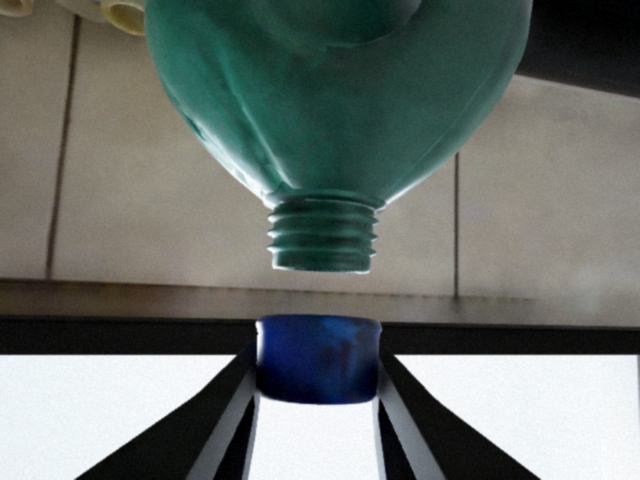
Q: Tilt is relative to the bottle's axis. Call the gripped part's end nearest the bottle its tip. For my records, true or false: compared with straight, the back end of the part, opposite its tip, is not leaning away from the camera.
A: True
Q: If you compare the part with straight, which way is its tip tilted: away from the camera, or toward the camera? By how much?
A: Away from the camera, 10 degrees
